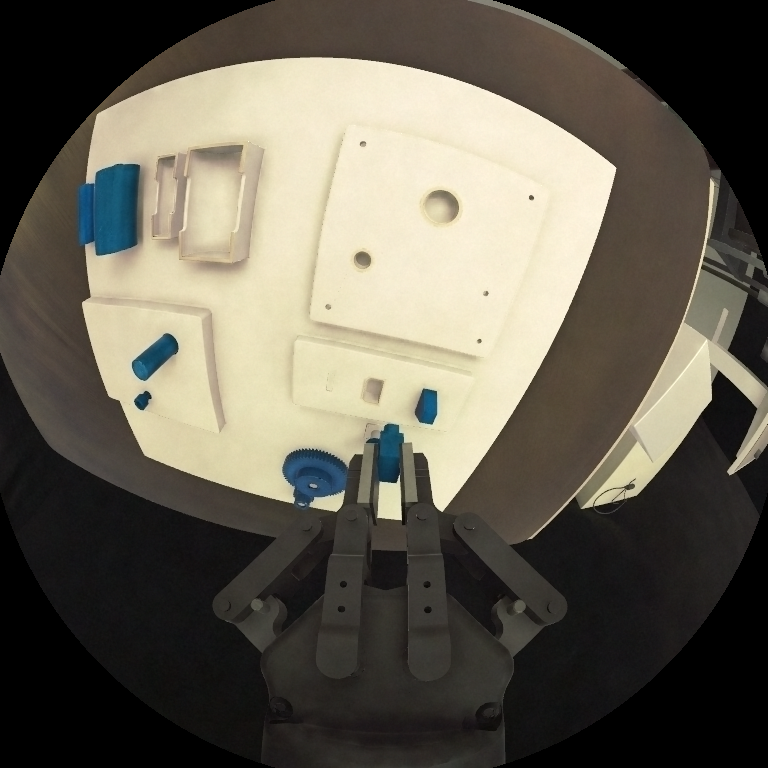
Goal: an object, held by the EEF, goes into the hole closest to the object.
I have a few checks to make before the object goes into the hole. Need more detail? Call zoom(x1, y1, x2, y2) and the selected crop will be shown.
zoom(320, 340, 460, 480)
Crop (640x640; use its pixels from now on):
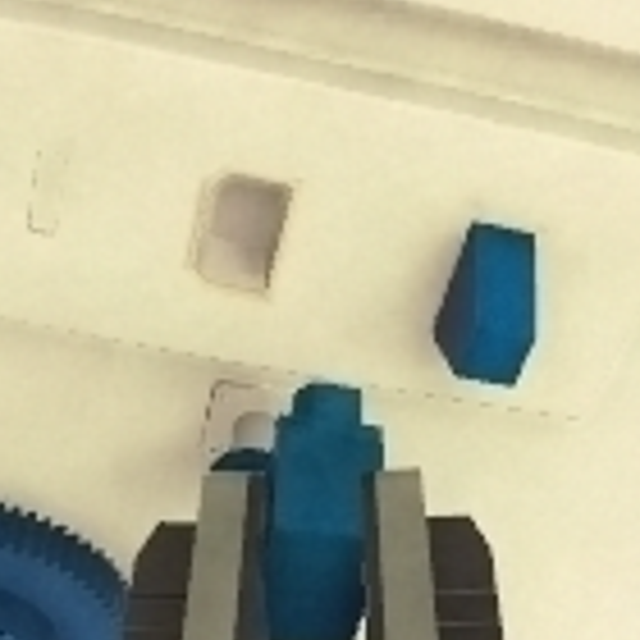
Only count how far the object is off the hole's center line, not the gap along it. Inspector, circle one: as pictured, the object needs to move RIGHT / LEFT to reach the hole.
Left
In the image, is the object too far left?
No
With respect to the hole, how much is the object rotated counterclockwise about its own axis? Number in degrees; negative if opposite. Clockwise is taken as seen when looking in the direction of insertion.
3
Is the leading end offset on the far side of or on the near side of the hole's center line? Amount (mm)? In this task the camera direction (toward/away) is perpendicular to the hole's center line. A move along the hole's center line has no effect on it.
Far side, 4.8 mm
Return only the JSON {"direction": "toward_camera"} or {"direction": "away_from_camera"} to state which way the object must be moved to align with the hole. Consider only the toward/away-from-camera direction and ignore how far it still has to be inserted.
{"direction": "toward_camera"}
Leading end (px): (317, 432)
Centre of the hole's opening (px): (240, 235)
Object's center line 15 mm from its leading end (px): (316, 521)
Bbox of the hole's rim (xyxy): [193, 176, 291, 295]
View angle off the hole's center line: 36°
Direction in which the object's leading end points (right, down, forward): [0.03, -0.55, 0.84]
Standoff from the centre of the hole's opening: 34.0 mm
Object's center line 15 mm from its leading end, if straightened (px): (317, 523)
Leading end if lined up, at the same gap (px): (227, 401)
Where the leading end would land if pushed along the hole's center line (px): (316, 265)
